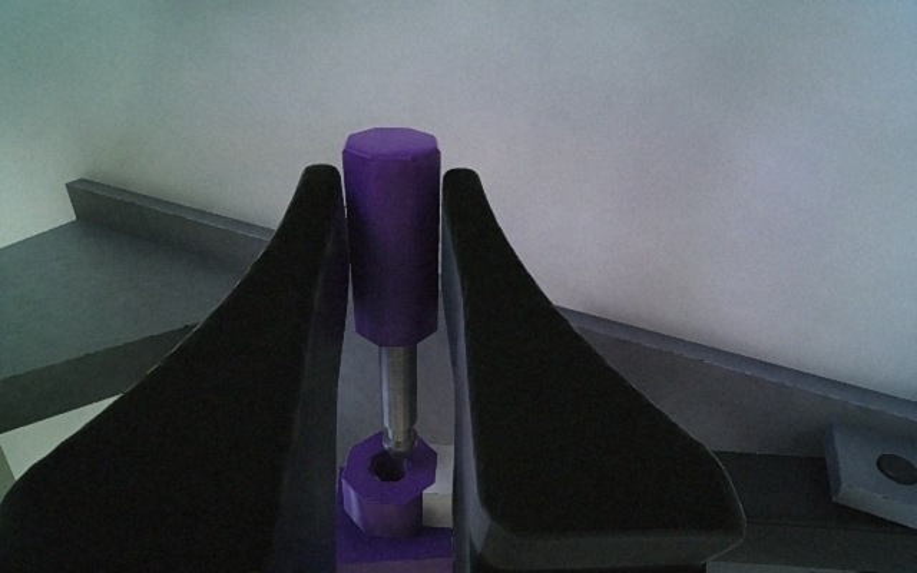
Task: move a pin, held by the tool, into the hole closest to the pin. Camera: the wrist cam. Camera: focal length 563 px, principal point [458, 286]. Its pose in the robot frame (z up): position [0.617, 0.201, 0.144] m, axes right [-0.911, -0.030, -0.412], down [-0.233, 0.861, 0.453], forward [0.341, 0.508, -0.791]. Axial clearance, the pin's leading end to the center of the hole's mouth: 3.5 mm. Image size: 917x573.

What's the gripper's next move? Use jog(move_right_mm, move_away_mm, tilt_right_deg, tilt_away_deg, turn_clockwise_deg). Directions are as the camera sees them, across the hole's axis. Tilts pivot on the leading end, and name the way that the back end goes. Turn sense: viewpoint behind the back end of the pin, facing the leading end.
jog(-2.2, -0.2, 0, 2, 0)
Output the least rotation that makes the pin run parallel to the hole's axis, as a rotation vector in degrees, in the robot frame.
[2, 0, 1]
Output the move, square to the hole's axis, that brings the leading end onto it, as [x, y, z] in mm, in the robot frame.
[1.8, 0.0, 1.3]
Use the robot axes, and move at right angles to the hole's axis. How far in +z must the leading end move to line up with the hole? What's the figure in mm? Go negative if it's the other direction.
1.3
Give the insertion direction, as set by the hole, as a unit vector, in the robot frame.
[0.00, 1.00, 0.02]
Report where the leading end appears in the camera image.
[400, 454]
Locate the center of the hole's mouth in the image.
[391, 465]
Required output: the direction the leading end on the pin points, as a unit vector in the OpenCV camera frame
[-0.03, 0.85, 0.53]
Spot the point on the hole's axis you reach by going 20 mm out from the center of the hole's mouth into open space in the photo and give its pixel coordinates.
[389, 401]
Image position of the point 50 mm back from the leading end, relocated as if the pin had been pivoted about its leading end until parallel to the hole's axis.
[397, 266]
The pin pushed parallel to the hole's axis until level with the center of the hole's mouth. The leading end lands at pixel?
[400, 464]
